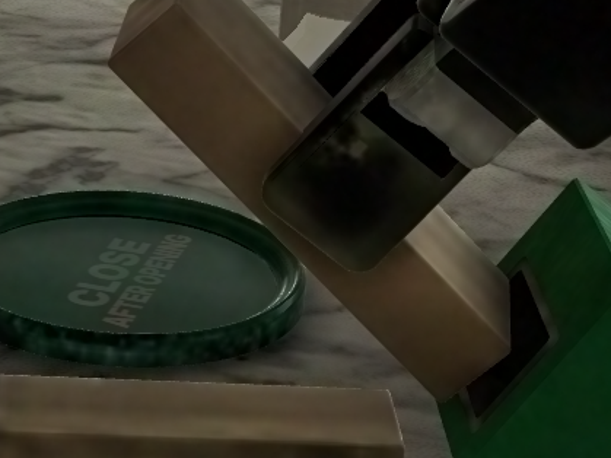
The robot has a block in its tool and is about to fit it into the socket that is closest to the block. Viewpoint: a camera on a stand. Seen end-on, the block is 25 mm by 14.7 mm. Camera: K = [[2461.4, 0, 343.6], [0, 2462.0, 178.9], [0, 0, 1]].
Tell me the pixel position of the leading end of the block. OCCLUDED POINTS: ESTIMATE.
(477, 341)
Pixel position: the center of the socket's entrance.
(499, 341)
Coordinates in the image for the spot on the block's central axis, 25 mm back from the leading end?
(372, 234)
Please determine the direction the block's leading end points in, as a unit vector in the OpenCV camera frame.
[0.67, 0.69, 0.28]
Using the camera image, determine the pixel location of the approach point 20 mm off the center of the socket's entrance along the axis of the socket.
(403, 271)
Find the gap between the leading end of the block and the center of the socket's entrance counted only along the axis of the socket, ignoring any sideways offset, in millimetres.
1.9
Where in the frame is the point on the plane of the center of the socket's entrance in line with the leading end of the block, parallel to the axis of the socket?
(486, 348)
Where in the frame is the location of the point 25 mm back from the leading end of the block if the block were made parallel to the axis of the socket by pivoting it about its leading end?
(357, 253)
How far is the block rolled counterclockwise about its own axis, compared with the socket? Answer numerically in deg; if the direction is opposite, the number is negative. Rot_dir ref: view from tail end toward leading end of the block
-8
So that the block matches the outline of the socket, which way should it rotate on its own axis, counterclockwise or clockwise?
Counterclockwise
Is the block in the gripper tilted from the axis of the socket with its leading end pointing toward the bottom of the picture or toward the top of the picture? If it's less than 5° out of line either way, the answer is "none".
Down
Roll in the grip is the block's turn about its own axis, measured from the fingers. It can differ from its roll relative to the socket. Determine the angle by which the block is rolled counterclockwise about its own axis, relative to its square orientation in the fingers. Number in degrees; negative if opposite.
-1
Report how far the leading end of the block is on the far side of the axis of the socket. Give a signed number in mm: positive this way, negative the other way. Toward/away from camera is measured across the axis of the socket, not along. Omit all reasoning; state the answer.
2.8
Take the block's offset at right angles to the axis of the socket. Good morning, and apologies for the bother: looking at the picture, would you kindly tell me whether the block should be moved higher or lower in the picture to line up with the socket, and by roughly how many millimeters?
Higher, by 2.1 mm
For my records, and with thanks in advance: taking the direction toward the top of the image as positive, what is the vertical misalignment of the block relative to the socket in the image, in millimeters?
-2.1 mm
